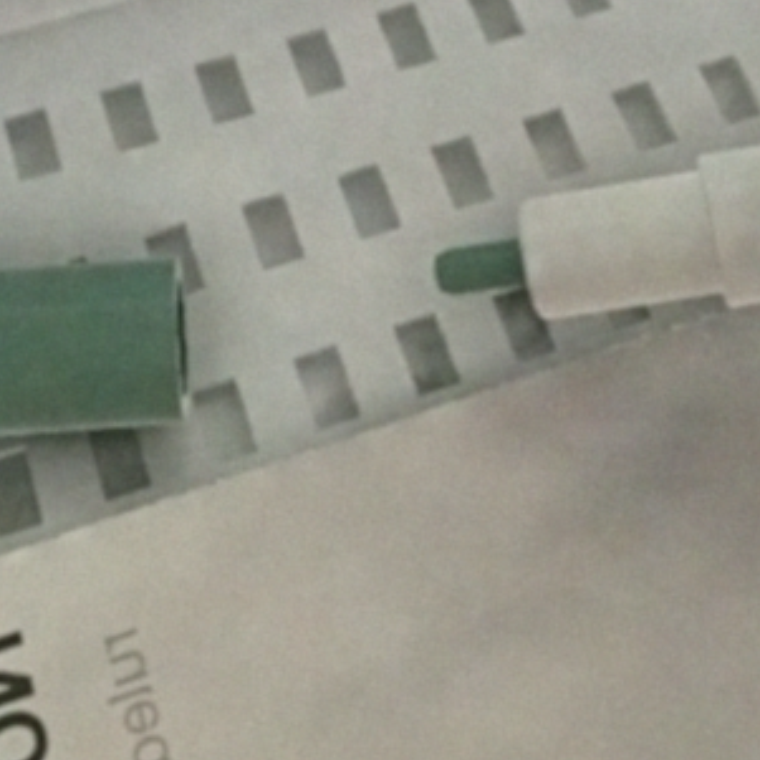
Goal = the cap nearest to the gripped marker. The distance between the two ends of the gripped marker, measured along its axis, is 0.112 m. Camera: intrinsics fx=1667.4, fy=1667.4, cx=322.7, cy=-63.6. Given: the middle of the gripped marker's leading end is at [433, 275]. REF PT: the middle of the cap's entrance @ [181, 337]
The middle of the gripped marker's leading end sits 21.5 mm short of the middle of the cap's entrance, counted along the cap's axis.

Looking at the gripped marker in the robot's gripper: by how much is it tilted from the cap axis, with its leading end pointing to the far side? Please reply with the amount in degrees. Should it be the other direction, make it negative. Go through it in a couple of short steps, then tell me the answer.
If it were straight, the gripped marker would be seen about 95° from end-on
It's seen about 81° from end-on
Its rear end leans 95 - 81 = 14° to the near side, so its leading end points to the far side
Answer: 14

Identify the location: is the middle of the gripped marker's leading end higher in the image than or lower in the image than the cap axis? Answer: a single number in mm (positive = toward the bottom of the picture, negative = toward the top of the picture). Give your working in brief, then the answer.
Leading end at [433, 275], cap at [181, 337]
Gap along the axis ≈ 21.5 mm
Pushed straight in, it lands at [175, 293]
Its miss has a component of 44.6 px toward the top of the picture
Scale that way ≈ 12.16 px/mm
Offset = 44.6 / 12.16 = 3.7 mm
Answer: -3.7

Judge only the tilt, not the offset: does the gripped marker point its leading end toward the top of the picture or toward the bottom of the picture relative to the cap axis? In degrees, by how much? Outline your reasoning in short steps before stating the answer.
Leading end at [433, 275]
20 mm back along its center line: [674, 237]
If it were straight, that would be at [671, 258]
The difference has a component of 20.5 px toward the top of the picture
At about 12.37 px/mm, that's 20.5 / 12.37 = 1.7 mm
Its rear end leans asin(1.7 / 20) = 5° that way, so its leading end points toward the bottom of the picture
Answer: 5 degrees down
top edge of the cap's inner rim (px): [178, 276]
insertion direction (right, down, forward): [-1.00, 0.06, -0.03]
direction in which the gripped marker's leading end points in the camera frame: [-0.96, 0.19, 0.18]
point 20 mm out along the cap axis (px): [414, 321]
